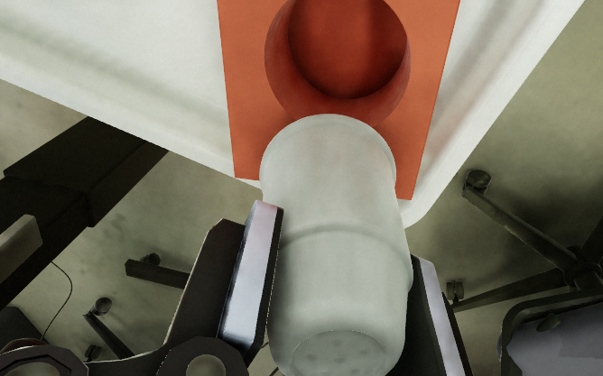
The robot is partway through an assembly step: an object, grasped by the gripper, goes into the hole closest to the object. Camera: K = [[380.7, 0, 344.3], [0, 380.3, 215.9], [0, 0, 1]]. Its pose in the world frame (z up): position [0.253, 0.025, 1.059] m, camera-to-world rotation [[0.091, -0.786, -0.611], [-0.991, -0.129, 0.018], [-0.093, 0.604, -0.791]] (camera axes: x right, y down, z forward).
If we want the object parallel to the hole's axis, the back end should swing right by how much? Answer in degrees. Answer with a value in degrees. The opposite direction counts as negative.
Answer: -8.0
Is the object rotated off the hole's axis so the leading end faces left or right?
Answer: Left
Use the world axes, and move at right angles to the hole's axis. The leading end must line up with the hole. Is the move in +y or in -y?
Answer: +y
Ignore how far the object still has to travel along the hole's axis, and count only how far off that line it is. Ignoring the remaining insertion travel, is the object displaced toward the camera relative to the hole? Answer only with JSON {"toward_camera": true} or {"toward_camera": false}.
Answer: {"toward_camera": false}
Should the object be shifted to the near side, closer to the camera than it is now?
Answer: Yes
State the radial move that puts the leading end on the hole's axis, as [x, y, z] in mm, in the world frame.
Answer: [33.1, 1.3, 0.0]
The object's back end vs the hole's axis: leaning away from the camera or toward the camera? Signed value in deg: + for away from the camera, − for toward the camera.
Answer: -4.3
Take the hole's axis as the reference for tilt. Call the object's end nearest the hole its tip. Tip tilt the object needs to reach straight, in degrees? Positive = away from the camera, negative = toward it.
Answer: -4.3°
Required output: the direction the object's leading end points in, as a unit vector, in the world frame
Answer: [-0.05, 0.15, -0.99]
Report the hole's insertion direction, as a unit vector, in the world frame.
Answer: [0.00, 0.00, -1.00]
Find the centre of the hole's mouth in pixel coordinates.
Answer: (336, 67)
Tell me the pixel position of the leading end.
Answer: (328, 177)
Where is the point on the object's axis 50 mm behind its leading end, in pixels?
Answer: (334, 280)
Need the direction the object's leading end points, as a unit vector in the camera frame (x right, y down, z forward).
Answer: [-0.06, -0.58, 0.81]
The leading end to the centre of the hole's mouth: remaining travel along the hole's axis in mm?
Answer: 14.8 mm
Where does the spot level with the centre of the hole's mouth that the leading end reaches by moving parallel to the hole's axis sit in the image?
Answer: (333, 157)
